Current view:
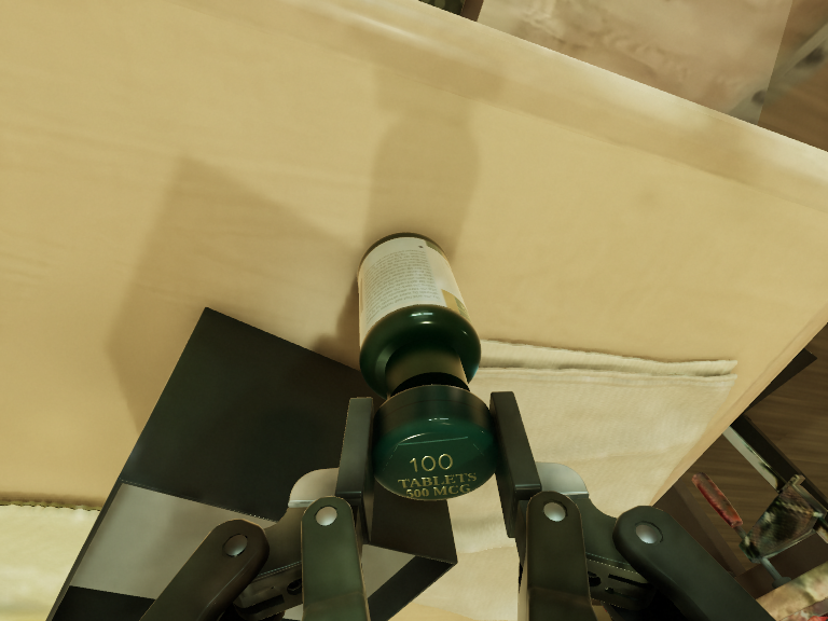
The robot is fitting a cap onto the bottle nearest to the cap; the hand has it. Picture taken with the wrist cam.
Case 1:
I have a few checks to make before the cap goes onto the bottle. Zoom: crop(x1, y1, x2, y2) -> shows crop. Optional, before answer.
crop(320, 310, 520, 510)
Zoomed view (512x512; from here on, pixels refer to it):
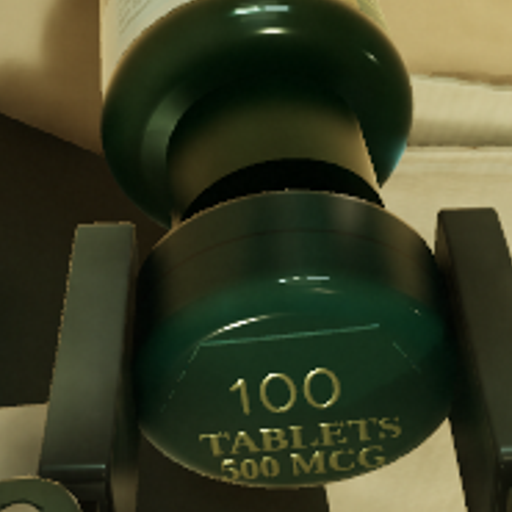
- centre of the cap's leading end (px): (286, 295)
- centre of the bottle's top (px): (281, 239)
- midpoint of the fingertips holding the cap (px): (287, 268)
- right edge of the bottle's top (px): (388, 218)
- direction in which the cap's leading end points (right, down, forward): [-0.04, -0.58, 0.81]
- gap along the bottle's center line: 15.4 mm
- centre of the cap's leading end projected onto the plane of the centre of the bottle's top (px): (270, 210)
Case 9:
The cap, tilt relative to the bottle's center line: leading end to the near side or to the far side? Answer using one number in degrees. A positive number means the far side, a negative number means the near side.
-1
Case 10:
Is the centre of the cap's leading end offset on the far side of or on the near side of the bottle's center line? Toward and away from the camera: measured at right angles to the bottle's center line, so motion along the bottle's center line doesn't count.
near side
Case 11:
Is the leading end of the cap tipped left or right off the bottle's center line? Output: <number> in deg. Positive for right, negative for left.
4
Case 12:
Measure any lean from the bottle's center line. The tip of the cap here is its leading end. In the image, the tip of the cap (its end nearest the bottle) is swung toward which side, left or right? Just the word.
right
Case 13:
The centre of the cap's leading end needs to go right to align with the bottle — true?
yes
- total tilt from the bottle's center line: 5 degrees
